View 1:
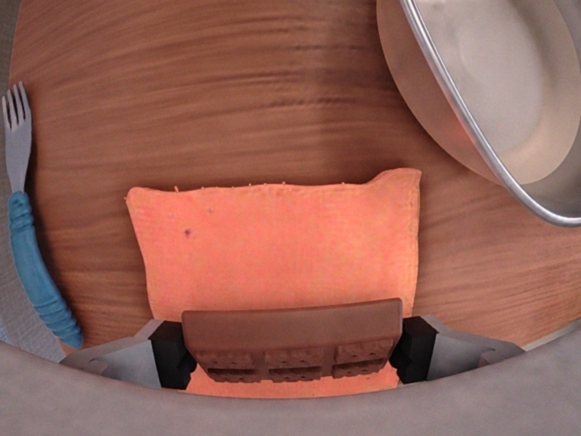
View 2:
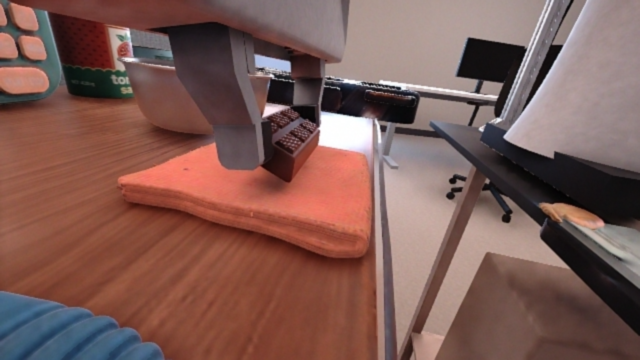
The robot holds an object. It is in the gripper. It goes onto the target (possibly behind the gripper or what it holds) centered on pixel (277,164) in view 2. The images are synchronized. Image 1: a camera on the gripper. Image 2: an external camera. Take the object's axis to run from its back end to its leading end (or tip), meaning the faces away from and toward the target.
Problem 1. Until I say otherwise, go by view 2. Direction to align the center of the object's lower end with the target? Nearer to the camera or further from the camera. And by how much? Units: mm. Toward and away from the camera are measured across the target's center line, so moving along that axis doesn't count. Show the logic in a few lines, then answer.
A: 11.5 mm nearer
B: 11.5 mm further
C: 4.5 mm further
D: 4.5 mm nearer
View 2: leading end at [280, 144], target at [277, 164]
View 1: leading end at [293, 336], target at [280, 320]
Let g be the gap along the axis, d the offset away from view 2's camera, and s the offset to the right in view 2
s ≈ 1.1 mm
In view 2 it looks 11.2 mm out along the axis: 0.93 g + 0.36 d = 11.2
In view 1 it looks 4.5 mm across the axis (right is positive): 0.91 d + 0.4 s = 4.5
Solving: g = 10.3 mm, d = 4.5 mm
Answer: D

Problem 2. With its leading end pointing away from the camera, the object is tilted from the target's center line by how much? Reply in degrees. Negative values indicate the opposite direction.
8

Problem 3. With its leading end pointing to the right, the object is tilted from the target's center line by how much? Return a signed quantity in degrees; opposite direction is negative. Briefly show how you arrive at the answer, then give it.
Leading end at [280, 144]
10 mm back along its center line: [288, 129]
If it were straight, that would be at [281, 127]
The difference has a component of 6.9 px to the right
At about 1.84 px/mm, that's 6.9 / 1.84 = 3.8 mm
Its back end leans asin(3.8 / 10) = 22° that way, so its leading end points to the left
Answer: -22
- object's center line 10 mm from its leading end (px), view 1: [294, 362]
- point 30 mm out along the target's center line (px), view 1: [278, 378]
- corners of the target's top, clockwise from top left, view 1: [122, 189], [423, 168], [396, 394], [185, 405]
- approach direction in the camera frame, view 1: [-0.01, -0.24, 0.97]
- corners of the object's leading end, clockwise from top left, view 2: [222, 143], [274, 118], [317, 145], [289, 184]
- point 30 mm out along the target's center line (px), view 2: [280, 110]
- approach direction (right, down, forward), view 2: [-0.12, 0.91, 0.40]
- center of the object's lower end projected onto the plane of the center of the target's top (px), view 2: [279, 161]
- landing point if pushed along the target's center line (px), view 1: [292, 319]
